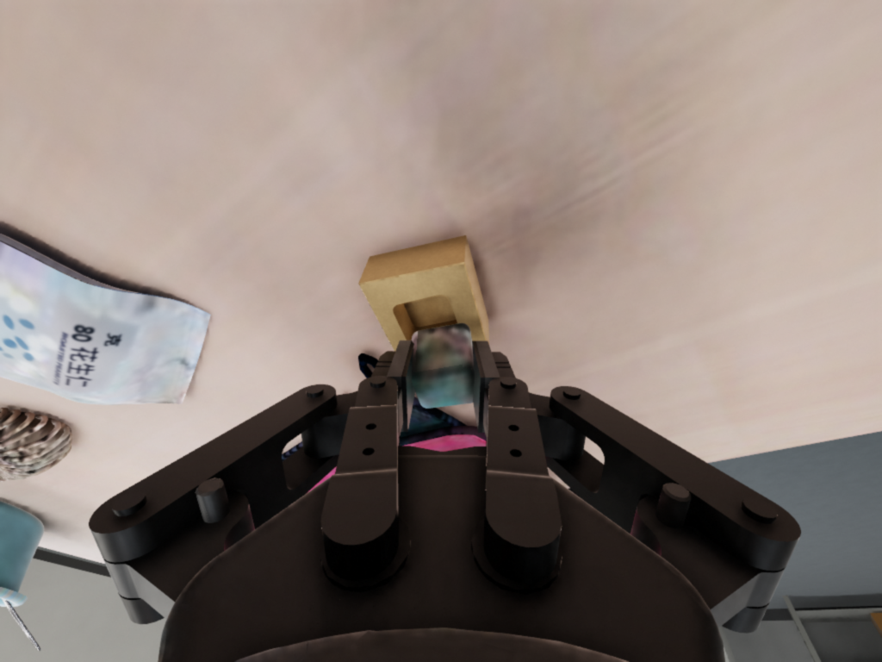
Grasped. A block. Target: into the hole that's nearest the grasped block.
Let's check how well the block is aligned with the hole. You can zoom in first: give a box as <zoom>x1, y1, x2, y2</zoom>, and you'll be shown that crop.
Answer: <zoom>330, 230, 520, 420</zoom>
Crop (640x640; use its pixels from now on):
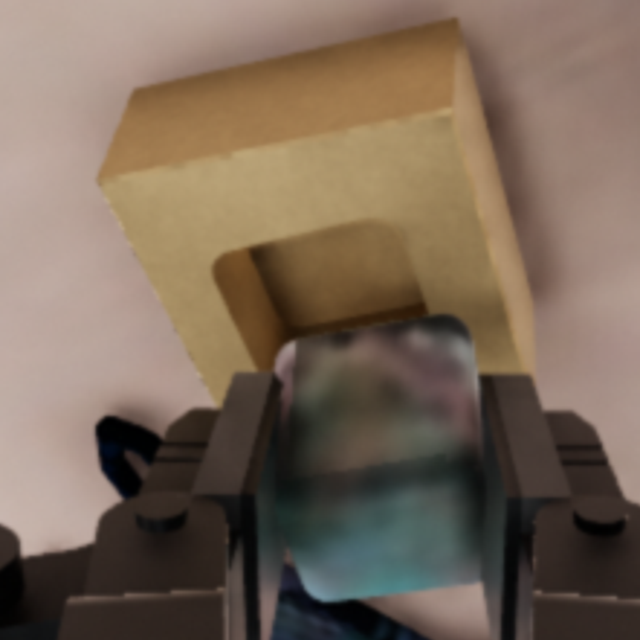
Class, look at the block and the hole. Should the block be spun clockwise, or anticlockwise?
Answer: anticlockwise
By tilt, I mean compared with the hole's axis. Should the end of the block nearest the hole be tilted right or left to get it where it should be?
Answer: right
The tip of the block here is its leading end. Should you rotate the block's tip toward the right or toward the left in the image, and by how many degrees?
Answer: Toward the right, 4°
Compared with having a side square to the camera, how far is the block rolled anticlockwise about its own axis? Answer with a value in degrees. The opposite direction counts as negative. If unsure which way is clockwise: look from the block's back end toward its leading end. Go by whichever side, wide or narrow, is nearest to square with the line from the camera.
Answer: +11
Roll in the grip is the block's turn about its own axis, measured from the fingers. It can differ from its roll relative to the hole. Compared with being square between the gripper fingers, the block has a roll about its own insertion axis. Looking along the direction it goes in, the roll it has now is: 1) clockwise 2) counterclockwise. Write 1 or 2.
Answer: 2
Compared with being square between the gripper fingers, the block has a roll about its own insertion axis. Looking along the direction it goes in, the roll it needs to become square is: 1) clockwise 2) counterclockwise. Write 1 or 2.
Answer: 1
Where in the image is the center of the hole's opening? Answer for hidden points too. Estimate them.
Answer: x=327, y=312
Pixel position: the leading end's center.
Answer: x=385, y=384
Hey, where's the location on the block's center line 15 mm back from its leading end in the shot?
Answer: x=384, y=472
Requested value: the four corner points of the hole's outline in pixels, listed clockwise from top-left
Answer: x=197, y=249, x=394, y=213, x=448, y=371, x=270, y=397
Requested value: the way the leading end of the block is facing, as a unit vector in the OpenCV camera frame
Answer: [0.01, -0.71, 0.71]
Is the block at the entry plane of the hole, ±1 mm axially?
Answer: No
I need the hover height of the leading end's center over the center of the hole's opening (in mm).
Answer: 13 mm
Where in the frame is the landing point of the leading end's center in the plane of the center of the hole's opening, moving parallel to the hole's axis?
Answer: x=392, y=319
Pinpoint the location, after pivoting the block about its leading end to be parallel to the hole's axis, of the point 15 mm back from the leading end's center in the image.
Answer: x=376, y=470
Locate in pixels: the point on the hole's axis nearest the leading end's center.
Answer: x=317, y=377
